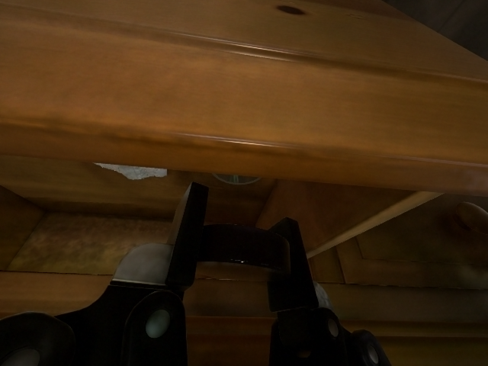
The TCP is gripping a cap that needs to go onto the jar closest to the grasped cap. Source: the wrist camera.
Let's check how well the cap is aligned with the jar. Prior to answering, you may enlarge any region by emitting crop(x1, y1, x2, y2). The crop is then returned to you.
crop(80, 90, 320, 330)
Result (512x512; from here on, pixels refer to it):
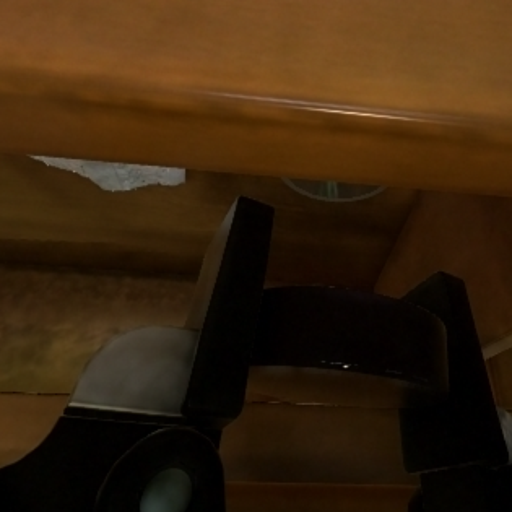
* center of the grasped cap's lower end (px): (336,326)
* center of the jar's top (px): (337,167)
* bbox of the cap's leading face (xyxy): [229, 284, 445, 353]
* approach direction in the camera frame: [0.02, -0.82, 0.57]
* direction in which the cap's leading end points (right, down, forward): [0.08, -0.82, 0.57]
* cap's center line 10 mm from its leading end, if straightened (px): (334,379)
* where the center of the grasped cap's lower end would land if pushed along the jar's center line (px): (343,144)
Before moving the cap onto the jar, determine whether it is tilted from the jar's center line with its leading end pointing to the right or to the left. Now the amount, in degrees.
right, 4°
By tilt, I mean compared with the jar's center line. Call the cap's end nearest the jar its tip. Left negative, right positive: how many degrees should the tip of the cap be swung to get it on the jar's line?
-4°
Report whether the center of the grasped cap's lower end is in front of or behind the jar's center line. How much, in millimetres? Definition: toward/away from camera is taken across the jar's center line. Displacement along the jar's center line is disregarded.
in front, 10.8 mm
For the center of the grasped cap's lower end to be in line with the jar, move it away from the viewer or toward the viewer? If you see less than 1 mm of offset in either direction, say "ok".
away
